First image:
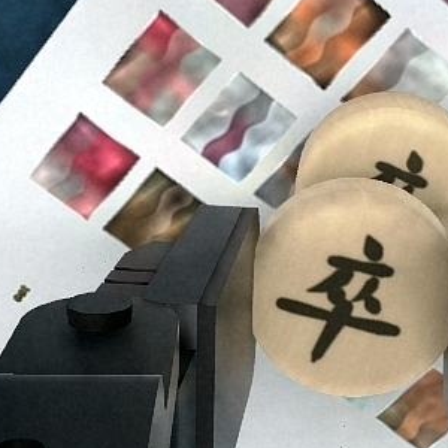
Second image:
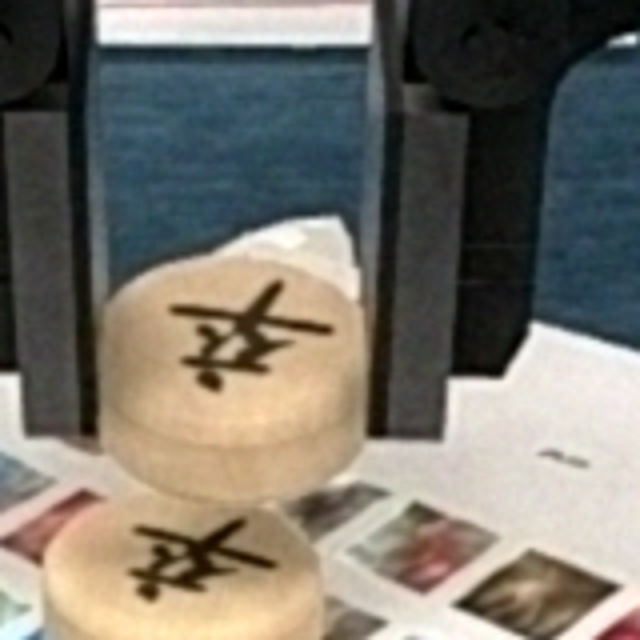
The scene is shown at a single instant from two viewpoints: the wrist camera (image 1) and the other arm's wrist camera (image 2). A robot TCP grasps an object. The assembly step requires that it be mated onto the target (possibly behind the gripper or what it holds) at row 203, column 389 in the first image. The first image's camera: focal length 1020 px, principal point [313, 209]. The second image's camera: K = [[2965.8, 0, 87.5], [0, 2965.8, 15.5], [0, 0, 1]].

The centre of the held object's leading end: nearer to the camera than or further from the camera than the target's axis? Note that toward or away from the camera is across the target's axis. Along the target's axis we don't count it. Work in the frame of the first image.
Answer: further

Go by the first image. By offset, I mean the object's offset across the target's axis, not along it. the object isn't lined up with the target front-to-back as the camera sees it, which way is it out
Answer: back, away from the camera

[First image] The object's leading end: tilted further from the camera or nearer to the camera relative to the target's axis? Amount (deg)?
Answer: further, 10°

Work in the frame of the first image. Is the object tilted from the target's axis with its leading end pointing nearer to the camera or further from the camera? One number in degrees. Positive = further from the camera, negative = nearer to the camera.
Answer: 10
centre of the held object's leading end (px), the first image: [353, 273]
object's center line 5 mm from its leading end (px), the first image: [353, 287]
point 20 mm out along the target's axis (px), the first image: [388, 278]
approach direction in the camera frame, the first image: [0.07, -0.44, 0.90]
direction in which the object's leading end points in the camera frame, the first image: [0.04, -0.28, 0.96]
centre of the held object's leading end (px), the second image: [232, 420]
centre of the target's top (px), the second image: [183, 555]
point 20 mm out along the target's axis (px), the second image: [187, 359]
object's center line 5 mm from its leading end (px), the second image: [232, 377]
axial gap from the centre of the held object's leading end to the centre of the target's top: 11.4 mm
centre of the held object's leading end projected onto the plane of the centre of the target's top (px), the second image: [229, 529]
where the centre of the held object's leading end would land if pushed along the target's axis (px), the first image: [355, 231]

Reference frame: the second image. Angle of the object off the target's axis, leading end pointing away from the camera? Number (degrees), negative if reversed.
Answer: 10
